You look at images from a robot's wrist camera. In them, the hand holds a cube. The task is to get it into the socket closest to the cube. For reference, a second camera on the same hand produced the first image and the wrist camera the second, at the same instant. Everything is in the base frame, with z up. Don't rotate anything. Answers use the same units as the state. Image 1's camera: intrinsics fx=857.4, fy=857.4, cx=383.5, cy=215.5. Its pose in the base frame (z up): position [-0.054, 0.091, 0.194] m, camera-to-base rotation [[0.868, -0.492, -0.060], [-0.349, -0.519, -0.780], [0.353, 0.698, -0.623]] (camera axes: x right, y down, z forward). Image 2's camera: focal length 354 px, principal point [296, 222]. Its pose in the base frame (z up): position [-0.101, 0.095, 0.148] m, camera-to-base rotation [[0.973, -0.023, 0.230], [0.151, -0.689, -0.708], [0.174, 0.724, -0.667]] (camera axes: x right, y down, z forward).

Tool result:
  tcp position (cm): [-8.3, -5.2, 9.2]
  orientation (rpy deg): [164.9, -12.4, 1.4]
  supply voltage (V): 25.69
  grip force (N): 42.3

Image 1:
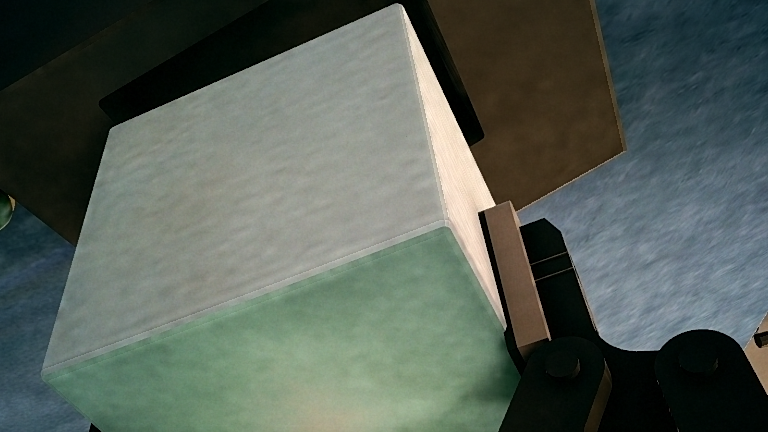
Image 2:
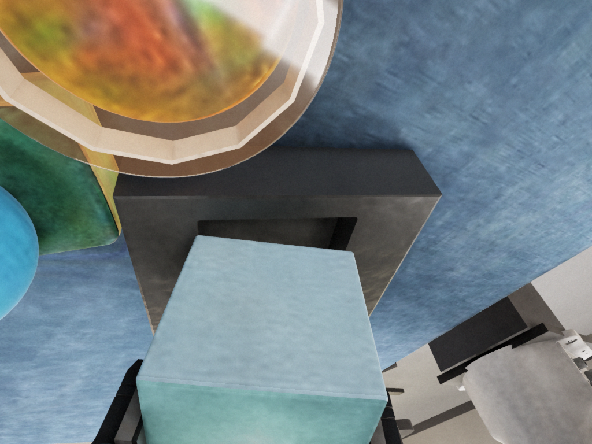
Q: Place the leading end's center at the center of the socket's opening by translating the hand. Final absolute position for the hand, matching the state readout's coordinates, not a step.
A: [-7.8, -5.3, 7.2]

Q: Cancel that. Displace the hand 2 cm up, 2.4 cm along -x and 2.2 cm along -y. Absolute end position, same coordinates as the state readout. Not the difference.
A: [-10.7, -7.4, 11.2]

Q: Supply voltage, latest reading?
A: 25.69 V
